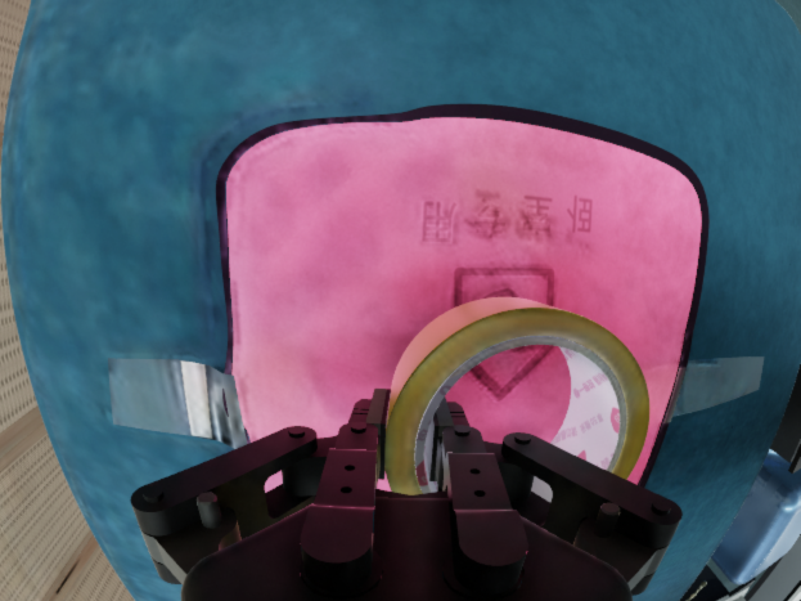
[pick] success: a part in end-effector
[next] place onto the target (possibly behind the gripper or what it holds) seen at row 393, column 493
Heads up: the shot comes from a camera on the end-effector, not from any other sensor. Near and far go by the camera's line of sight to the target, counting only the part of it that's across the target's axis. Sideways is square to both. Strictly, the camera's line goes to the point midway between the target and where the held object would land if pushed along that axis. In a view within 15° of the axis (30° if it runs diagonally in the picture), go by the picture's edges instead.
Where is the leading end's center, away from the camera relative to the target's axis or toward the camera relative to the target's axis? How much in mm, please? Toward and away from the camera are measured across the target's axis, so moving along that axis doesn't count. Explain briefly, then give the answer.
Leading end at x=499, y=400, target at x=493, y=393
Gap along the axis ≈ 29.5 mm
Pushed straight on, it lands at x=483, y=374
Its miss has a component of 21.2 px toward the camera
Scale that way ≈ 1.55 px/mm
Offset = 21.2 / 1.55 = 13.7 mm
Final answer: toward, 13.7 mm

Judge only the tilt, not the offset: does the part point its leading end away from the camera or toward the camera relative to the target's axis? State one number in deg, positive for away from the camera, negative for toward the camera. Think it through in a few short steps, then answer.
If it were straight, the part would be seen about 34° from end-on
It's seen about 25° from end-on
Its tail end leans 34 - 25 = 9° toward the camera, so its leading end points away from the camera
Final answer: +9
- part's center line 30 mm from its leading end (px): x=517, y=425
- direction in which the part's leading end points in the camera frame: [0.04, -0.11, 0.99]
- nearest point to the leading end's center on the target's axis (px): x=510, y=420
